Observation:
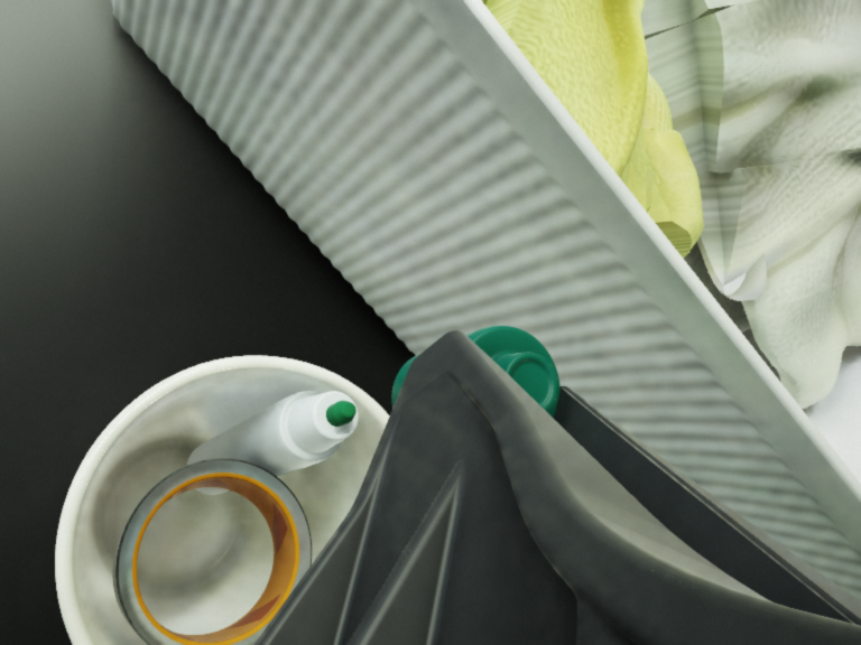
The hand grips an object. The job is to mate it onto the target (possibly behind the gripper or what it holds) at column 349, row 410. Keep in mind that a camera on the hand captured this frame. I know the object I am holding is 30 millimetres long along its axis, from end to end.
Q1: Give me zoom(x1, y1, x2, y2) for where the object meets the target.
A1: zoom(260, 290, 470, 500)
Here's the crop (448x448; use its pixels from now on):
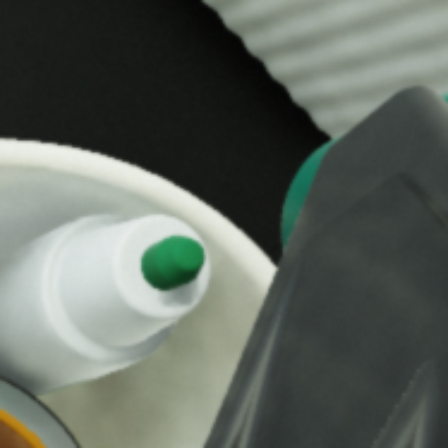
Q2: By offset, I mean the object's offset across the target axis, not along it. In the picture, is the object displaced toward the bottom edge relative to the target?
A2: Yes
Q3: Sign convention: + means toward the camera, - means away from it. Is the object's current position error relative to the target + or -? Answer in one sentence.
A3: The error is -.
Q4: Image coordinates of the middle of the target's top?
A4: (190, 256)
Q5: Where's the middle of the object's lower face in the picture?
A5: (371, 233)
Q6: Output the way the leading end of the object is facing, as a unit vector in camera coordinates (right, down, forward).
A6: [-0.46, 0.18, 0.87]
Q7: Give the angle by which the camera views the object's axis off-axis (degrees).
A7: 28.4
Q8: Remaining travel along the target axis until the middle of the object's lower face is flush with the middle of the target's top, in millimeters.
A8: 35 mm
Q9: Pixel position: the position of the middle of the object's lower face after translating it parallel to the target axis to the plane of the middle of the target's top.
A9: (207, 260)
